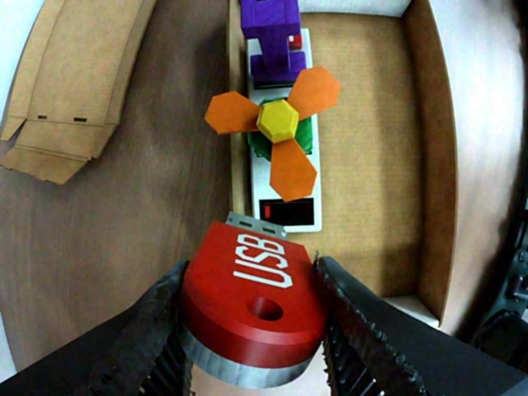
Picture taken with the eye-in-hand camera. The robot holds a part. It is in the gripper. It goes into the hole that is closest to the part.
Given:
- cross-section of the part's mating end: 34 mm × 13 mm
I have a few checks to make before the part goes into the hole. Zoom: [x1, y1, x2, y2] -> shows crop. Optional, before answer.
[80, 110, 350, 380]
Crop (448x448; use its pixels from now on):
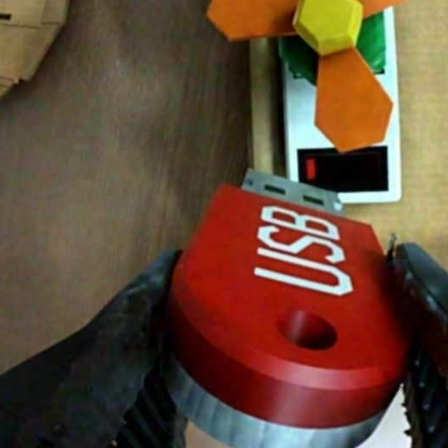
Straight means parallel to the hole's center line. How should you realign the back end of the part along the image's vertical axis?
Tilt it up
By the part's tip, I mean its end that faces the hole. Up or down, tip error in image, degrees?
Up 7°
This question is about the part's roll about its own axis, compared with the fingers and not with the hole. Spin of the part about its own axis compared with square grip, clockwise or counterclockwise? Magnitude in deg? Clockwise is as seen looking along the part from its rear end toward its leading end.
18° clockwise
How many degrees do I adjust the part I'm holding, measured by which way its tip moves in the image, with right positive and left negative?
8°
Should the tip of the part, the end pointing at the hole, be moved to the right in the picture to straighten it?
Yes
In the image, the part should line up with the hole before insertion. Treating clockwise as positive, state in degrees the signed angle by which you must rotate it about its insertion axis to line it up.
-20°
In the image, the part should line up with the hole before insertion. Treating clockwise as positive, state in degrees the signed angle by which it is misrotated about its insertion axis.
+20°
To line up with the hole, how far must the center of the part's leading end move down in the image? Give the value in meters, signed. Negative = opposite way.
-0.0032
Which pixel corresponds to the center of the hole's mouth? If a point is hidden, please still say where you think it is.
[342, 170]
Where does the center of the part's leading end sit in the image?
[288, 195]
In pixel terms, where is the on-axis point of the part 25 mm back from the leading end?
[288, 220]
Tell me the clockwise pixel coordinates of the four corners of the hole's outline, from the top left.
[300, 152], [383, 149], [384, 187], [302, 190]
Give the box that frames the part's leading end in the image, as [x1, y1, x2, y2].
[240, 167, 337, 222]
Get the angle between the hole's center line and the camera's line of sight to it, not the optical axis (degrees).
8
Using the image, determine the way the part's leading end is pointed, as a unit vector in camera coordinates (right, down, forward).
[-0.03, -0.21, 0.98]
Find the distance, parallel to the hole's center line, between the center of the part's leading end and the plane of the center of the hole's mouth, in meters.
Can't tell exactly from nearly end-on: roughly 0.0400 to 0.0610 m. A side view would help.
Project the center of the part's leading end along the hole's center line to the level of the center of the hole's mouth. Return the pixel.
[304, 176]
